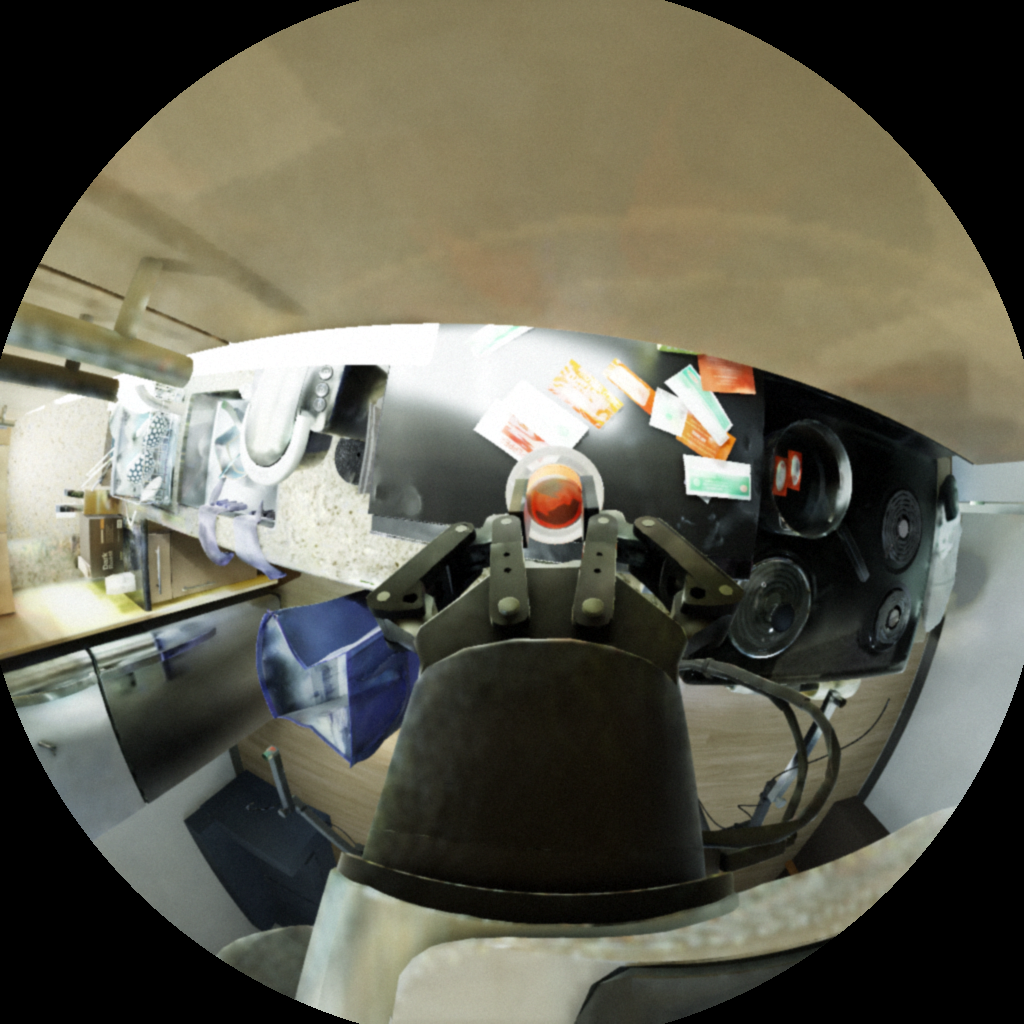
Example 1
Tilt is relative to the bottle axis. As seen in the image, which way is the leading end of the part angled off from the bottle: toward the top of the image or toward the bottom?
top
